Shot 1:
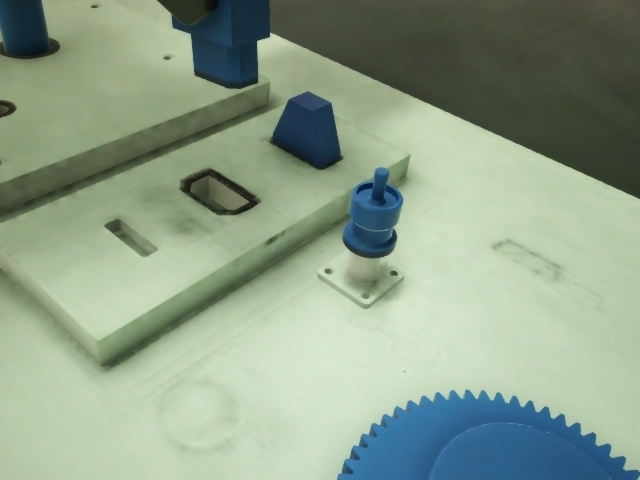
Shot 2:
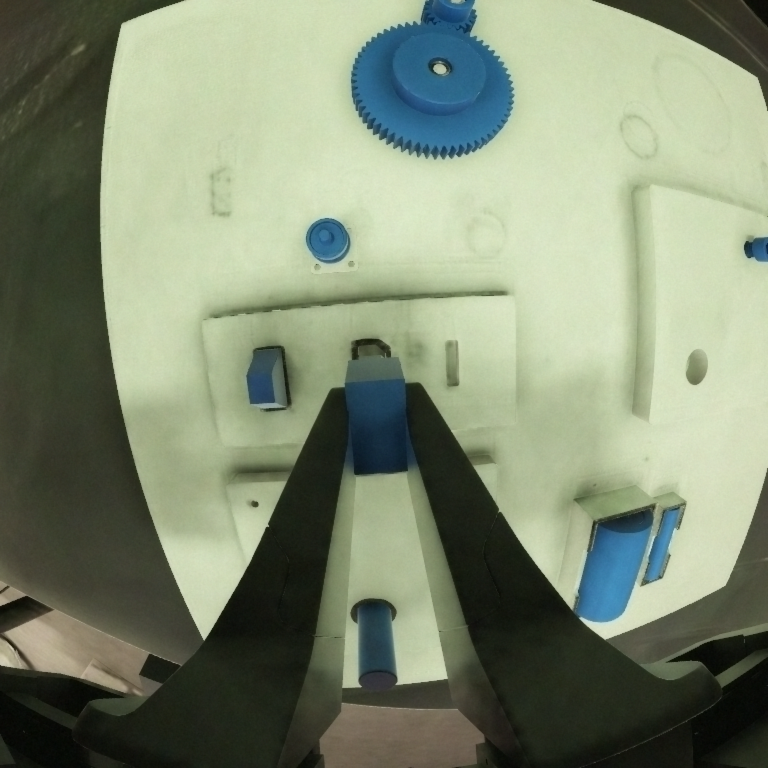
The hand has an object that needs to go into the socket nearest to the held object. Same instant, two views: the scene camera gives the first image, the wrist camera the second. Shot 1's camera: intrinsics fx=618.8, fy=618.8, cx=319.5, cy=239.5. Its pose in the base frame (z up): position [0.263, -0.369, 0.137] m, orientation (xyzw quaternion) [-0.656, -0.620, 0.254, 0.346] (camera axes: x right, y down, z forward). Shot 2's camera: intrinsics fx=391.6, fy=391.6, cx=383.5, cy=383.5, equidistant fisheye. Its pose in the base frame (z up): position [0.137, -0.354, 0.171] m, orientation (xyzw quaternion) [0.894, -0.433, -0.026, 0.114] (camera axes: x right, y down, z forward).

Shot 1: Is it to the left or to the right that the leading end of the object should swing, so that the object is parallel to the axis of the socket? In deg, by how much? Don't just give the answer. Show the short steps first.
Leading end at (223, 78)
10 mm back along its center line: (220, 36)
If it were straight, that would be at (223, 37)
The difference has a component of 2.4 px to the left
At about 4.35 px/mm, that's 2.4 / 4.35 = 0.6 mm
Its tail end leans asin(0.6 / 10) = 3° that way, so its leading end points to the right
So: 3 degrees left

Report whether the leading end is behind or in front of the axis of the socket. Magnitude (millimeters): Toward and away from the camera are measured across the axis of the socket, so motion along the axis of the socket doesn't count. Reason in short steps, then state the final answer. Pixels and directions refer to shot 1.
Leading end at (223, 78), socket at (216, 193)
Gap along the axis ≈ 35.6 mm
Pushed straight in, it lands at (223, 197)
Its miss has a component of 4.4 px toward the viewer
Scale that way ≈ 2.08 px/mm
Offset = 4.4 / 2.08 = 2.1 mm
So: 2.1 mm in front

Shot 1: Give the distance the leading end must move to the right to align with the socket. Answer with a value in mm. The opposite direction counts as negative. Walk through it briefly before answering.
Leading end at (223, 78), socket at (216, 193)
Gap along the axis ≈ 35.6 mm
Pushed straight in, it lands at (223, 197)
Its miss has a component of 7.3 px to the right
Scale that way ≈ 3.62 px/mm
Offset = 7.3 / 3.62 = 2.0 mm
So: -2.0

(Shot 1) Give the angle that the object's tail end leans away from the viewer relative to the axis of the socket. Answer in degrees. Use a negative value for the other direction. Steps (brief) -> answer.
If it were straight, the object would be seen about 65° from end-on
It's seen about 70° from end-on
Its tail end leans 70 - 65 = 5° away from the viewer, so its leading end points toward the viewer
So: 5
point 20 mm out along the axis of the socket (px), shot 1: (215, 130)
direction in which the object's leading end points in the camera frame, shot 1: [-0.03, 0.83, 0.56]
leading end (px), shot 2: (375, 385)
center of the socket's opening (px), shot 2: (373, 370)
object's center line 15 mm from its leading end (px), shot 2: (377, 407)
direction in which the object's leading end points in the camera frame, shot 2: [-0.04, -0.33, 0.94]
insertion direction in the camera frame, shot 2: [-0.05, -0.23, 0.97]
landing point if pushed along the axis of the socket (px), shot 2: (372, 362)

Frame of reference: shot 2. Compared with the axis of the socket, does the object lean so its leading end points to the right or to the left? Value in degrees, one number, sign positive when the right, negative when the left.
1
